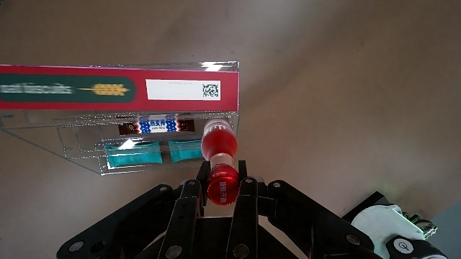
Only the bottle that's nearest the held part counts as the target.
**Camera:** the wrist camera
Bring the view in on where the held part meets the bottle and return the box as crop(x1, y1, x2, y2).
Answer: crop(170, 130, 270, 230)
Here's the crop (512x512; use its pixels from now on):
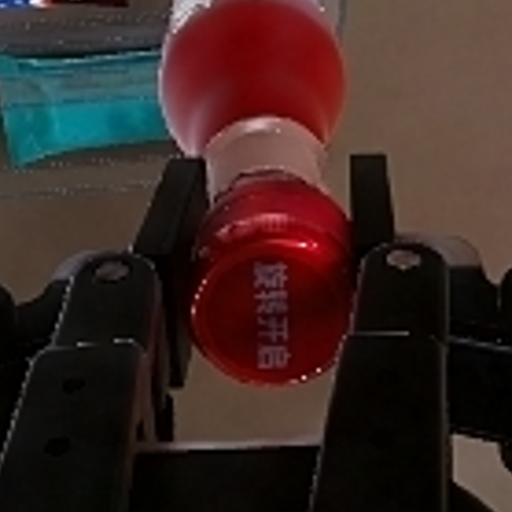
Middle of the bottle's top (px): (268, 221)
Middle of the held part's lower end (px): (276, 251)
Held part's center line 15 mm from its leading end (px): (273, 299)
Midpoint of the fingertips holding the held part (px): (280, 208)
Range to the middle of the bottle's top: 17.5 cm
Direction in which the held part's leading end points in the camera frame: [0.00, -0.21, 0.98]
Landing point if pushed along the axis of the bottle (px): (271, 202)
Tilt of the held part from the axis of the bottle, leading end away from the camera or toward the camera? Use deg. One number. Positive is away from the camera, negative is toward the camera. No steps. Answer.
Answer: 3
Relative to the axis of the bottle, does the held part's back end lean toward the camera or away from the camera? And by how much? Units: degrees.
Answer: Toward, 3°
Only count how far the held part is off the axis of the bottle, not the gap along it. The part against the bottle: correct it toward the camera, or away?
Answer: away
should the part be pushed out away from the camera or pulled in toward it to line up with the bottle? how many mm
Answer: pushed out away from the camera, 4.1 mm
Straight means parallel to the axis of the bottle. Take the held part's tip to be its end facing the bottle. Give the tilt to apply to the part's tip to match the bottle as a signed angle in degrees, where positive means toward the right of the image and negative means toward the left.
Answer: -5°
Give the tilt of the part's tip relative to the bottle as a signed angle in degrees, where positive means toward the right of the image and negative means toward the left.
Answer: +5°
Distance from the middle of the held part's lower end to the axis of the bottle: 4.1 mm
